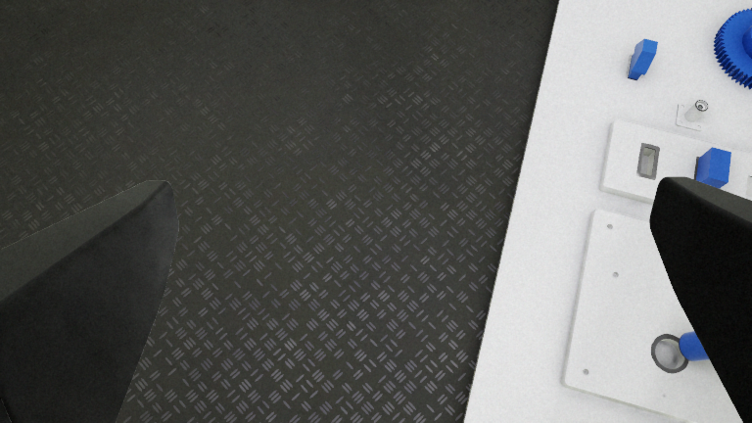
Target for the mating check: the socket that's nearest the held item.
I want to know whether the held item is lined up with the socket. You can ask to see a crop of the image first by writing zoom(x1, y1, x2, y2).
zoom(620, 310, 720, 410)
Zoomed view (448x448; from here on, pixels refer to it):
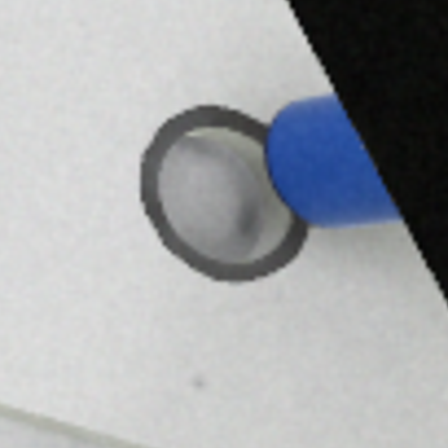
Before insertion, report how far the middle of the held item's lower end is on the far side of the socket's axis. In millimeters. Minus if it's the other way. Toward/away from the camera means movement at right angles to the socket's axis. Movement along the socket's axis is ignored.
+8.3
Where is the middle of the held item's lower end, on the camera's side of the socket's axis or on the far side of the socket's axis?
Far side
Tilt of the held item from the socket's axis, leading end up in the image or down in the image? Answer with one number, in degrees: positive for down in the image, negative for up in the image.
-5
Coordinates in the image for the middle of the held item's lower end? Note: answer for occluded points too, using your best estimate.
(319, 163)
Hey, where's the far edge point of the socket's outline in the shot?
(288, 176)
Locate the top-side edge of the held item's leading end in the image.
(295, 99)
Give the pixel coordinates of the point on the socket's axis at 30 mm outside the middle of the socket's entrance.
(342, 161)
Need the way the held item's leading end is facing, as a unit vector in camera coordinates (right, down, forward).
[-0.21, 0.30, 0.93]
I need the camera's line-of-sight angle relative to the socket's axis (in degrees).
26 degrees
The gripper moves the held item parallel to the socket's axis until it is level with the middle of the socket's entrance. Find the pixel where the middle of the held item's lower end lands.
(284, 173)
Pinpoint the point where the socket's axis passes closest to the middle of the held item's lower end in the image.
(259, 185)
